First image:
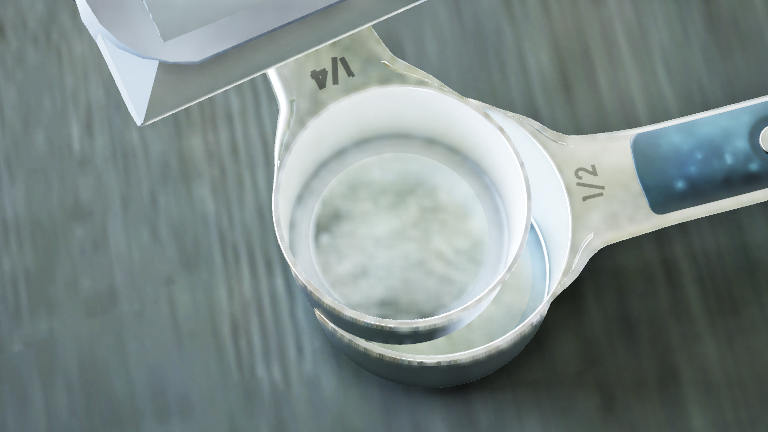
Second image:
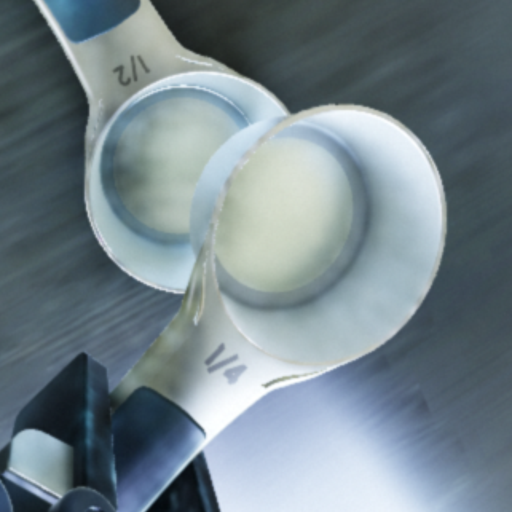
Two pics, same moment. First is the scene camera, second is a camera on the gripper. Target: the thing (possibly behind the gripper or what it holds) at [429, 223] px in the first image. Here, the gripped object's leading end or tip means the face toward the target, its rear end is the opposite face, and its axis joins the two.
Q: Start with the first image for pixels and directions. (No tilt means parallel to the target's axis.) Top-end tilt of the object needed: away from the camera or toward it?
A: The top end needs tilting 4° away from the camera.
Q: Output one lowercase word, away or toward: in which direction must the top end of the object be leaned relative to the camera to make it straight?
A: away
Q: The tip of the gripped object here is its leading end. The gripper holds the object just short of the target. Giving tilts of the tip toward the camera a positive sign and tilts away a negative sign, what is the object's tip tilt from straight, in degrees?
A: -4°
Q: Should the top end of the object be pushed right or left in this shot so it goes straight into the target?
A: Left.
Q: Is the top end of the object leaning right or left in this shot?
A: Right.
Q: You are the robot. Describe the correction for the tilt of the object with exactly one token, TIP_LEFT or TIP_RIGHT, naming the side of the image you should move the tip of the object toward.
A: TIP_RIGHT
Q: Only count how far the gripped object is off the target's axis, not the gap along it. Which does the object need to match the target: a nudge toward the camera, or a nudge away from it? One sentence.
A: It needs a nudge away from the camera.
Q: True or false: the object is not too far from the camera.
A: True
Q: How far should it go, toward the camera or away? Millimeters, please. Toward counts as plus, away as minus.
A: -14.4 mm
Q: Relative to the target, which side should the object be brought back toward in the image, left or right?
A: Right
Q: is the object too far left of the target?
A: yes
